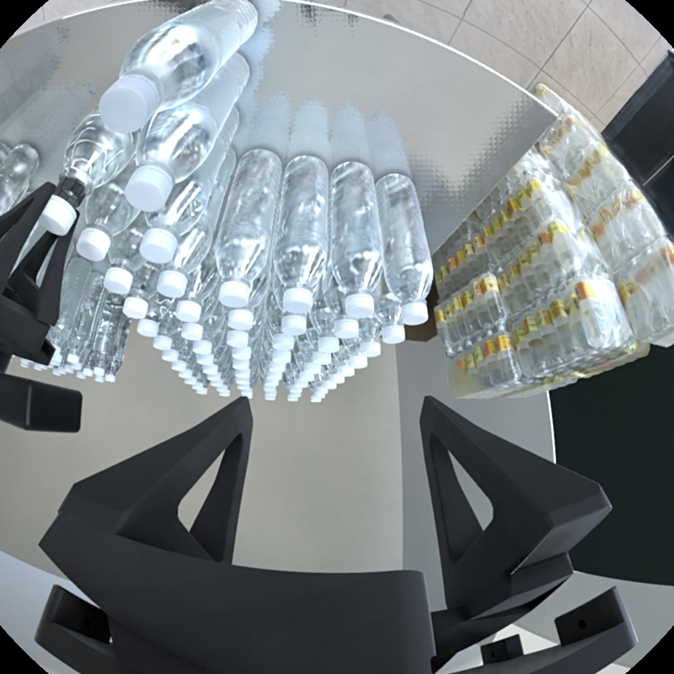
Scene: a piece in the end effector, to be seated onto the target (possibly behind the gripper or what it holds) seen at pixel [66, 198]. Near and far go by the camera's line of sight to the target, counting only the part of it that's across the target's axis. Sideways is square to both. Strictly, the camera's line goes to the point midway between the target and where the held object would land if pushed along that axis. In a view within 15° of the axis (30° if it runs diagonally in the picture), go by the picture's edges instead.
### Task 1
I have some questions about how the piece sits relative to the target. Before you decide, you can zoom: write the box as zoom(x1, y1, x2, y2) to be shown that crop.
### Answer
zoom(0, 160, 100, 260)
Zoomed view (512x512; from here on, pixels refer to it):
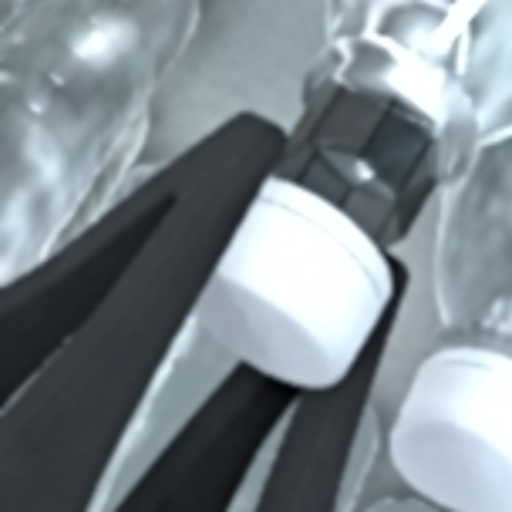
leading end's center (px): [311, 241]
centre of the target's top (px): [338, 199]
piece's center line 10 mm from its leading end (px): [272, 304]
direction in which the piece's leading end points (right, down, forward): [0.19, -0.93, 0.30]
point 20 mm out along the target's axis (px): [271, 317]
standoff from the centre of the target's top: 6.6 mm
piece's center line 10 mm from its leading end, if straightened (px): [278, 300]
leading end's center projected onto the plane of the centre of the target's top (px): [332, 204]
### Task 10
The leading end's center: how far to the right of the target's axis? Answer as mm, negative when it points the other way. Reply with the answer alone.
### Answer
-0.4
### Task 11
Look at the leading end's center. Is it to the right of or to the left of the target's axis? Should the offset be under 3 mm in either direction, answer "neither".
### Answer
neither
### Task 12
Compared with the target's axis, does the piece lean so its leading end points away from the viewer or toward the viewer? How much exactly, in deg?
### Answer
toward, 12°
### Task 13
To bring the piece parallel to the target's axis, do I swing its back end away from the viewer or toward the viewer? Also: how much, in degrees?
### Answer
toward, 12°
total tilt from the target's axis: 12°
